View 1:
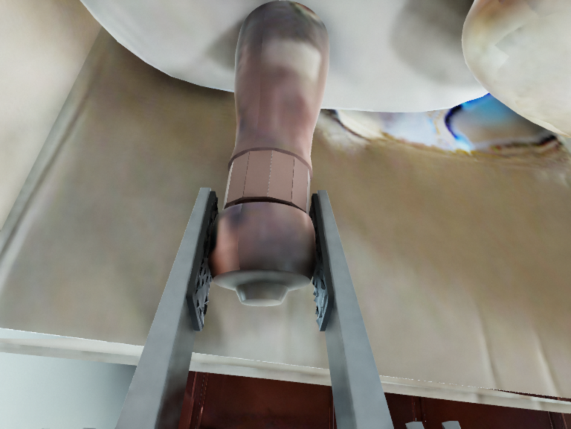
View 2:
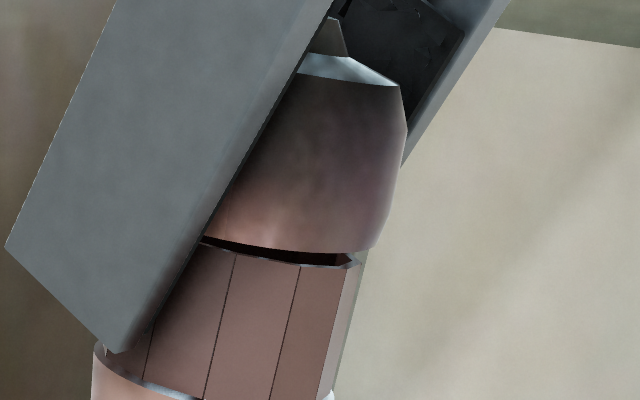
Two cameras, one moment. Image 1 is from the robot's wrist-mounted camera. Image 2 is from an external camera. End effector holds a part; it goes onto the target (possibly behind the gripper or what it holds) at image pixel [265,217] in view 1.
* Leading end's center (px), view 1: [263, 224]
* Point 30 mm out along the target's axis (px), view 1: [257, 292]
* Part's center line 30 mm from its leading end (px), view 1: [261, 301]
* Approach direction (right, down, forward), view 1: [0.07, -0.89, 0.44]
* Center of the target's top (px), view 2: [246, 235]
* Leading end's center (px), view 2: [249, 216]
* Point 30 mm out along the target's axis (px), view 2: [292, 34]
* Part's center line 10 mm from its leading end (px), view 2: [262, 149]
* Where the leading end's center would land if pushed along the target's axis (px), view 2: [245, 234]
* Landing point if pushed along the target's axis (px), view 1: [264, 218]
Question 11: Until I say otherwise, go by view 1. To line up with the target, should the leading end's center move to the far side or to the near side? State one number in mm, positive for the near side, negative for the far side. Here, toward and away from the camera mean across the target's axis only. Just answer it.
0
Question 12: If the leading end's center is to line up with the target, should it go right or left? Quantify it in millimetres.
0 mm
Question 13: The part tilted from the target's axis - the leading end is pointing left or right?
Left
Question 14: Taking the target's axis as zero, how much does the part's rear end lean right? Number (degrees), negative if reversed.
4.1
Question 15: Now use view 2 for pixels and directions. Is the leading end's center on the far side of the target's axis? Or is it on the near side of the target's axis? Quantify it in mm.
Far side, 1 mm
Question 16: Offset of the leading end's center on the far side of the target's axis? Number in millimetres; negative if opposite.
1
